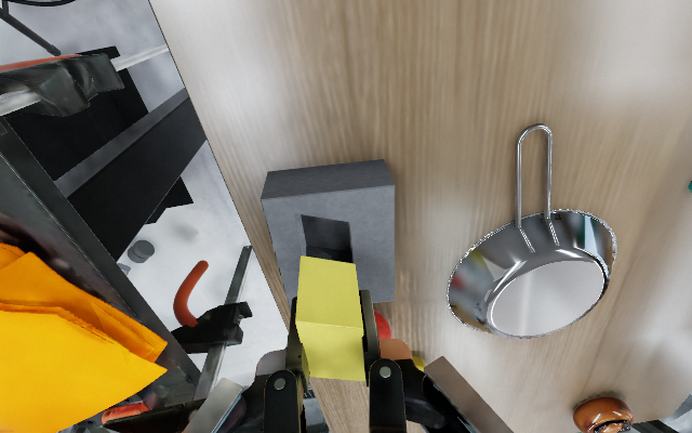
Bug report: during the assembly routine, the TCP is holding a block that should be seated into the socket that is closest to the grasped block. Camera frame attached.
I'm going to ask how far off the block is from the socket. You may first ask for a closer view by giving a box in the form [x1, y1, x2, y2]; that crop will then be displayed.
[200, 140, 420, 360]
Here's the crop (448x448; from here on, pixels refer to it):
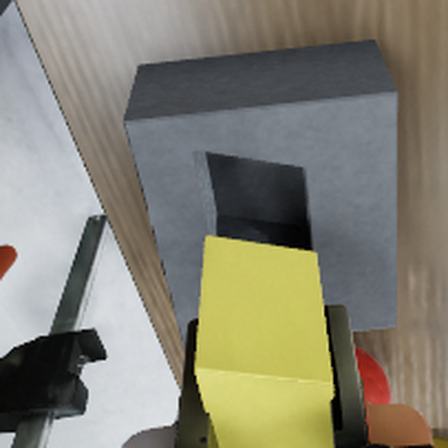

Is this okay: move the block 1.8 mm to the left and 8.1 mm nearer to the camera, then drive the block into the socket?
Yes. It's already straight, so go ahead.

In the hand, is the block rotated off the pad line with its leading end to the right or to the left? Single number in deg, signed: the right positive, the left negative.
0

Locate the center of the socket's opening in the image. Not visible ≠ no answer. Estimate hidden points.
(258, 218)

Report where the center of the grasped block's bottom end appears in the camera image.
(269, 298)

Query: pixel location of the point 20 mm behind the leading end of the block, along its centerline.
(272, 359)

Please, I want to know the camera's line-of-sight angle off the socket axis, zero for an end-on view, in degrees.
39°

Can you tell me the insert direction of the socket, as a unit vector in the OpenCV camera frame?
[-0.08, -0.56, 0.83]

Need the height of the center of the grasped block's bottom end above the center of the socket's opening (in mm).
23.5 mm

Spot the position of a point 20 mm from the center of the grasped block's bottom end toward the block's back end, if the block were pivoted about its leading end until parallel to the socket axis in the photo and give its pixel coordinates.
(273, 359)

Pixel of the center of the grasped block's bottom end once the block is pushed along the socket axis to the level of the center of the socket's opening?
(266, 239)
